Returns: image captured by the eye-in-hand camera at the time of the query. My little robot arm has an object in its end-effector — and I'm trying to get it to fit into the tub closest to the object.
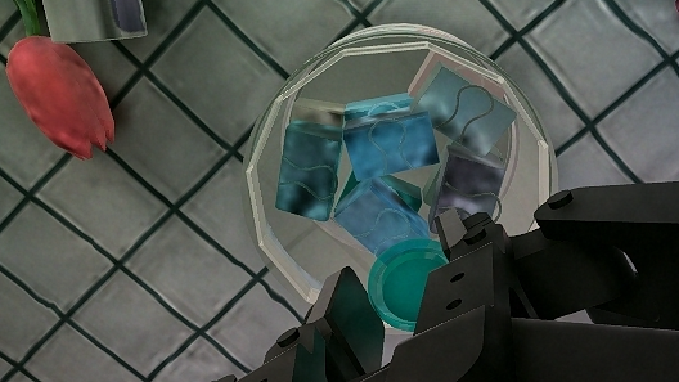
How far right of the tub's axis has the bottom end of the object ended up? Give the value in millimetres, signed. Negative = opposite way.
4.2
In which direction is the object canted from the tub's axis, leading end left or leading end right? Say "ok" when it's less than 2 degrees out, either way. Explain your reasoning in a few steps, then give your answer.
Leading end at (416, 280)
10 mm back along its center line: (421, 299)
If it were straight, that would be at (417, 298)
The difference has a component of 3.7 px right
At about 3.56 px/mm, that's 3.7 / 3.56 = 1.0 mm
Its tail end leans asin(1.0 / 10) = 6° that way, so its leading end points left
So: Left
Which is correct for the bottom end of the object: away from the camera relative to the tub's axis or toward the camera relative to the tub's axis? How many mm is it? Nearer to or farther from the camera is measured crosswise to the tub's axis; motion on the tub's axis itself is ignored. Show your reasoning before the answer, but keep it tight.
Leading end at (416, 280), tub at (399, 197)
Gap along the axis ≈ 14.0 mm
Pushed straight in, it lands at (415, 258)
Its miss has a component of 61.6 px away from the camera
Scale that way ≈ 2.9 px/mm
Offset = 61.6 / 2.9 = 21.2 mm
So: Away, 21.2 mm
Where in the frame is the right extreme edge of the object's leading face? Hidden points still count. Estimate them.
(465, 276)
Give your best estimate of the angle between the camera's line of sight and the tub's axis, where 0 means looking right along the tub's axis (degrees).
21 degrees
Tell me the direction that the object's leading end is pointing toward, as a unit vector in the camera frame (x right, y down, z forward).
[-0.10, -0.31, 0.94]
